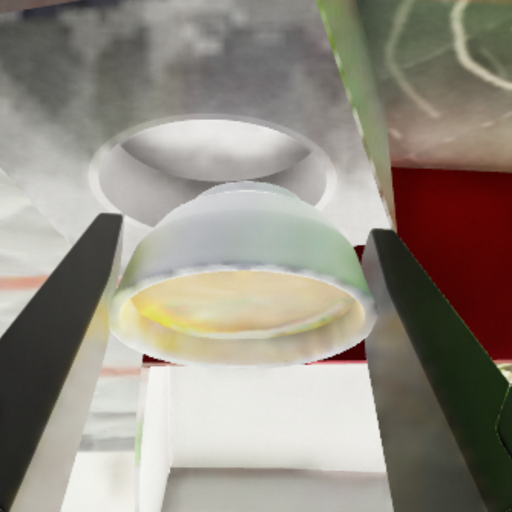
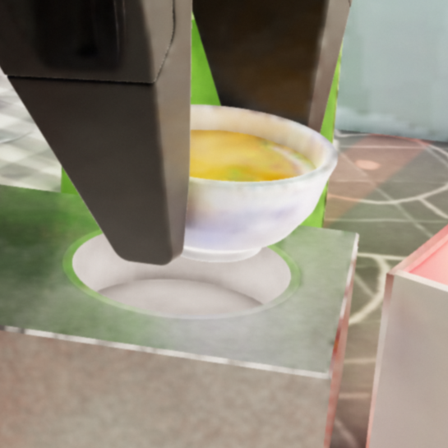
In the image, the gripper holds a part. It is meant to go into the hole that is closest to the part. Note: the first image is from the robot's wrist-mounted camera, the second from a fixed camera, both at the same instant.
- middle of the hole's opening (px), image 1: [213, 183]
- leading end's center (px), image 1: [248, 208]
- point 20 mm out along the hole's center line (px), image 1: [205, 302]
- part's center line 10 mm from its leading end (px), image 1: [245, 266]
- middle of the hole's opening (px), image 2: [182, 266]
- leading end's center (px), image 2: [209, 241]
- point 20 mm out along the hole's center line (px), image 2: [190, 159]
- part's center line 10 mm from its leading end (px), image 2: [214, 189]
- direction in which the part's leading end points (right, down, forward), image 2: [-0.09, 0.94, 0.34]
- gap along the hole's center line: 3.3 mm
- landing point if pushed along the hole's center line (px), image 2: [207, 257]
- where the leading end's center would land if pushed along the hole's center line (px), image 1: [248, 190]
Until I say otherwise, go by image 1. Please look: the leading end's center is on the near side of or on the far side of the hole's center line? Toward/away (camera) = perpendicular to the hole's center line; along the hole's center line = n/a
far side
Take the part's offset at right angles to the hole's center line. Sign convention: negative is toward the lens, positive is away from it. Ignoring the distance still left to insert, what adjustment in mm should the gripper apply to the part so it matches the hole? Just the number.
-2.0
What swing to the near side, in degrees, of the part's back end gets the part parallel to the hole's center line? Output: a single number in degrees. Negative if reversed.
1
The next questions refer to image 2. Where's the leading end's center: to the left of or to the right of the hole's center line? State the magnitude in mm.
4.5 mm right
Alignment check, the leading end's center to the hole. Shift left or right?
left
